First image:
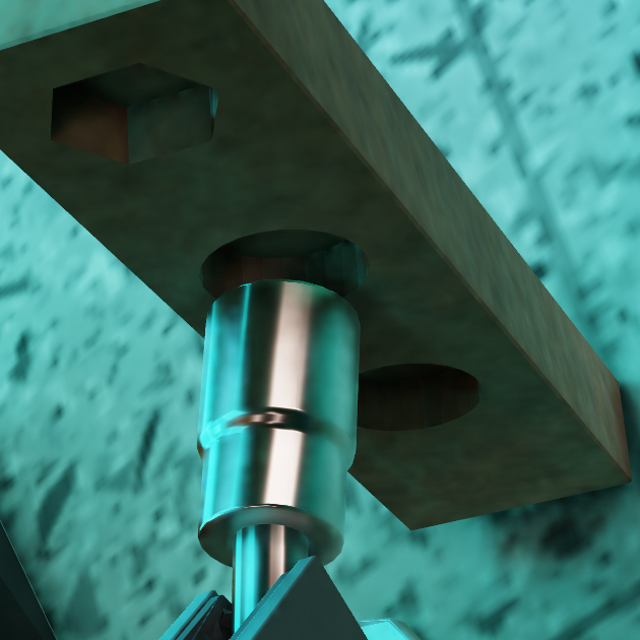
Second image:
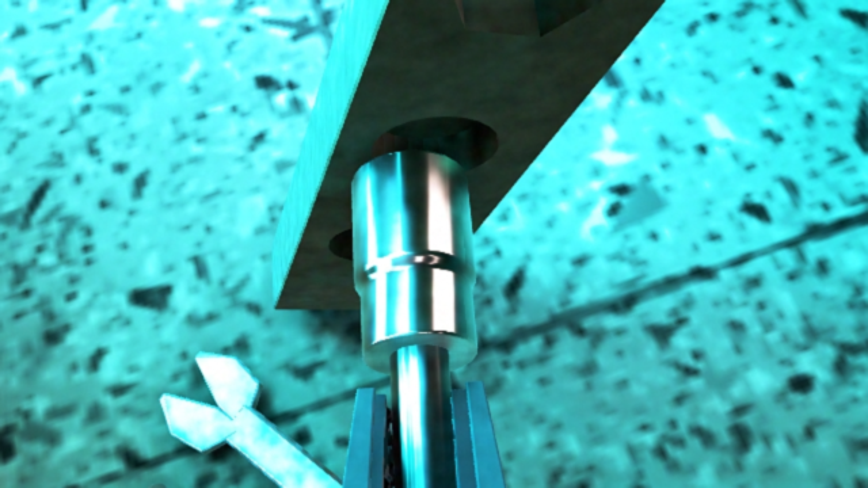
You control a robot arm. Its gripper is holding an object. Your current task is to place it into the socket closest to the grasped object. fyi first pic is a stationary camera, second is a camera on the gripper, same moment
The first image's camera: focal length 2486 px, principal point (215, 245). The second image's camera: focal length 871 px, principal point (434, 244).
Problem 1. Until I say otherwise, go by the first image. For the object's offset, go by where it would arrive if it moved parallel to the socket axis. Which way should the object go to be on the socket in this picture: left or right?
right
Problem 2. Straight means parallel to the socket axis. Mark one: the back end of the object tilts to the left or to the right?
left
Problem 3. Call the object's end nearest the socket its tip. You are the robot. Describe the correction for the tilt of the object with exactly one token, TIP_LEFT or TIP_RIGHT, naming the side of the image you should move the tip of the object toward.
TIP_LEFT
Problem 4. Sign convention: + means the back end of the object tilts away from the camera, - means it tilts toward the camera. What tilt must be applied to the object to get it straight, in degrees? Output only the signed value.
+5
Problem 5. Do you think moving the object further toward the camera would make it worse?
No
